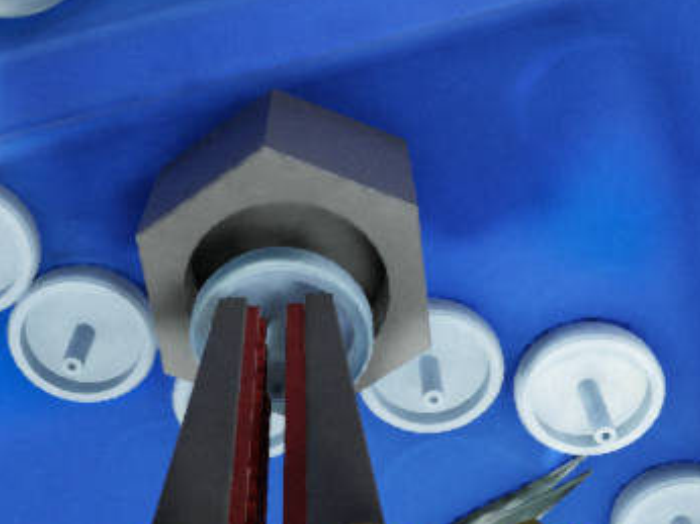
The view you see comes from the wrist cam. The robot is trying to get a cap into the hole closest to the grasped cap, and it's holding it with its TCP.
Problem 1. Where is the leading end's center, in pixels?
[282, 319]
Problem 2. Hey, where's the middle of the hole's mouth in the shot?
[286, 294]
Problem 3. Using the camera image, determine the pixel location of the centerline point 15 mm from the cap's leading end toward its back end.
[278, 373]
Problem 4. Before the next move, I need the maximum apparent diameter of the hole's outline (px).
207 px
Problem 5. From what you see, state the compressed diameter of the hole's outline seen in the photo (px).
179 px
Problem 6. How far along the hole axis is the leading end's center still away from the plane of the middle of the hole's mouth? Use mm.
3.9 mm
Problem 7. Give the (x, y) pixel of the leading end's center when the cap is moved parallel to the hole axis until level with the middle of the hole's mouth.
[283, 307]
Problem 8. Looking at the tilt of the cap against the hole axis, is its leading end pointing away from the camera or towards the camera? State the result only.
towards
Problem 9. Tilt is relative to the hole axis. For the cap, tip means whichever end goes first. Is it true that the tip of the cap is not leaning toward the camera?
No
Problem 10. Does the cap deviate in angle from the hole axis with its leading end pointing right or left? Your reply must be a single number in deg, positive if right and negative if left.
0
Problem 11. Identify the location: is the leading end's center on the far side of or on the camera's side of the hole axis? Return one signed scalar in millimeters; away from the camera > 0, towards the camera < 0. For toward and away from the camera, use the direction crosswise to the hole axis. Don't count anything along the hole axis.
2.9
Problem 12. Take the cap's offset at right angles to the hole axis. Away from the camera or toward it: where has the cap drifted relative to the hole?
Away from it
